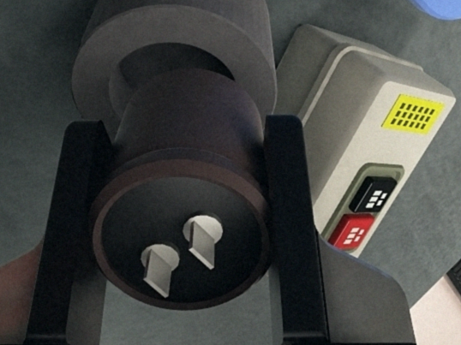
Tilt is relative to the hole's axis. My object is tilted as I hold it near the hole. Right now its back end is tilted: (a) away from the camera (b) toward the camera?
b
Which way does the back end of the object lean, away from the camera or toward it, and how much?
Toward the camera, 13 degrees.
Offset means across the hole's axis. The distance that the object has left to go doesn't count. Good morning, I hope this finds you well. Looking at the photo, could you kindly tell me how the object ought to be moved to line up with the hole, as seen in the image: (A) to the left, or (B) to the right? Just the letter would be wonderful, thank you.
A
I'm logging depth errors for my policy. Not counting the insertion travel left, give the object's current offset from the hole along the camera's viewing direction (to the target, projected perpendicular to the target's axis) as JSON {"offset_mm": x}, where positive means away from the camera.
{"offset_mm": -3.4}
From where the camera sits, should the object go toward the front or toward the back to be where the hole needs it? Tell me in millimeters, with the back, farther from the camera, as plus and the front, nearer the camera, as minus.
+3.4 mm
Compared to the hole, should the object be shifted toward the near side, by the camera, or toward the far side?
Toward the far side, 3.4 mm.
